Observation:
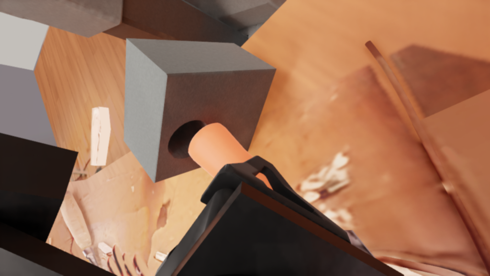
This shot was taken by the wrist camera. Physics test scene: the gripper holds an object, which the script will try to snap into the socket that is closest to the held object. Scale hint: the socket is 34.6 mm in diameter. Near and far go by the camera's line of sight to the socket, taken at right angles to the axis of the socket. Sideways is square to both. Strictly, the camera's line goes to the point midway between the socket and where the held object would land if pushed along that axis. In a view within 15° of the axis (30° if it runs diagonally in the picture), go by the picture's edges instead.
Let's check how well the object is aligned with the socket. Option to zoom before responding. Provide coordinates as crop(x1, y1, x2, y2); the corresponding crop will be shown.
crop(130, 70, 250, 190)
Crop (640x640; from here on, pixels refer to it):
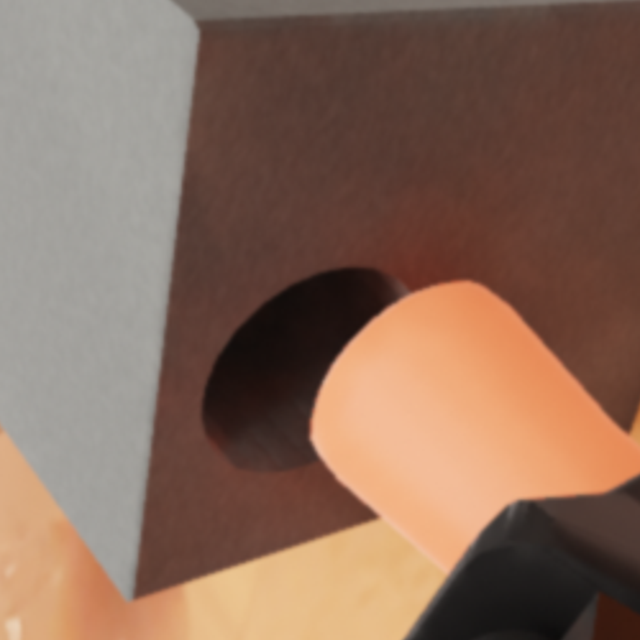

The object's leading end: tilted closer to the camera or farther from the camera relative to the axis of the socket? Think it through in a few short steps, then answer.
If it were straight, the object would be seen about 52° from end-on
It's seen about 64° from end-on
Its tail end leans 64 - 52 = 12° farther from the camera, so its leading end points closer to the camera
=> Closer

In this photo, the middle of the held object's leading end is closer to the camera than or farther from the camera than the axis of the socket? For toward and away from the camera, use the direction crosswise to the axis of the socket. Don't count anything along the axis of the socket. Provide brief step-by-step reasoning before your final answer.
Leading end at (395, 362), socket at (316, 373)
Gap along the axis ≈ 4.1 mm
Pushed straight in, it lands at (379, 346)
Its miss has a component of 24.0 px farther from the camera
Scale that way ≈ 4.52 px/mm
Offset = 24.0 / 4.52 = 5.3 mm
=> Farther
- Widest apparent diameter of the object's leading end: 221 px
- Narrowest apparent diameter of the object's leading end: 98 px
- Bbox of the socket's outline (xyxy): [201, 266, 419, 473]
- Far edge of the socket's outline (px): (370, 425)
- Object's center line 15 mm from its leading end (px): (464, 431)
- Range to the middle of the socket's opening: 20.2 cm
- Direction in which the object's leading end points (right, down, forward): [-0.69, -0.63, 0.34]
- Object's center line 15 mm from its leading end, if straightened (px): (456, 423)
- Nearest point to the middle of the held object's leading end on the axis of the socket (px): (331, 389)
